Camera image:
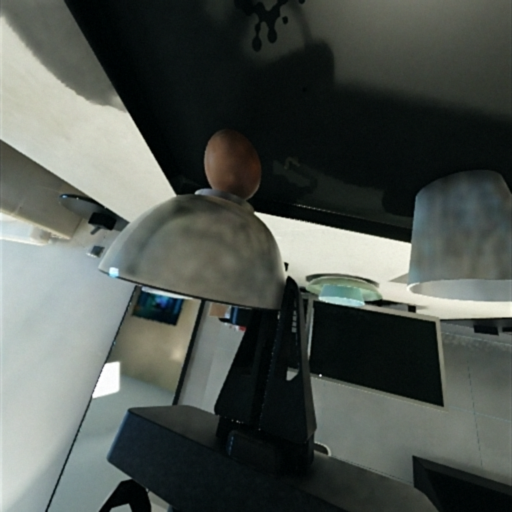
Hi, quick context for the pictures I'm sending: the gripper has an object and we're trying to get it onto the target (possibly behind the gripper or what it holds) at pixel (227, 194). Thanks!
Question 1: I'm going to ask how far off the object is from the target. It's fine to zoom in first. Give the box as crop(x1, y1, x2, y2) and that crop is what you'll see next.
crop(150, 150, 310, 310)
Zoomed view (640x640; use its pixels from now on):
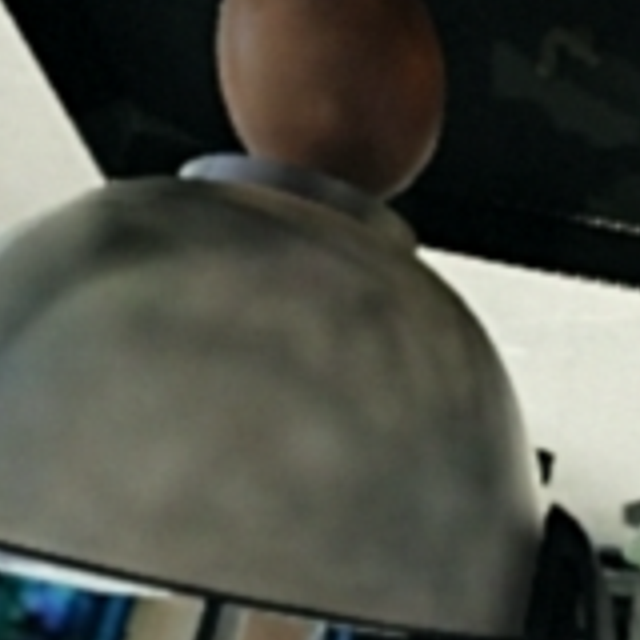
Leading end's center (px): (302, 221)
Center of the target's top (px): (311, 176)
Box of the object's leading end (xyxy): [181, 154, 419, 271]
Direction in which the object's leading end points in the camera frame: [0.23, -0.96, 0.15]
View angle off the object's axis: 69°
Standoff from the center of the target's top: 9.8 mm
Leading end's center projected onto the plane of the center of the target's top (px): (314, 177)
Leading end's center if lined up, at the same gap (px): (299, 219)
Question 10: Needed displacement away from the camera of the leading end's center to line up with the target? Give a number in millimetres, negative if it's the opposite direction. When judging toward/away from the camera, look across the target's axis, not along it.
-0.1
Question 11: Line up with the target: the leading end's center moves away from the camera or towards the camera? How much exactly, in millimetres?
Towards, 0.1 mm
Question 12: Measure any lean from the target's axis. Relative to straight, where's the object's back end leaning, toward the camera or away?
It's leaning away from the camera.
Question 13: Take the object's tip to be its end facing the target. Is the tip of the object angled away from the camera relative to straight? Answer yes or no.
no
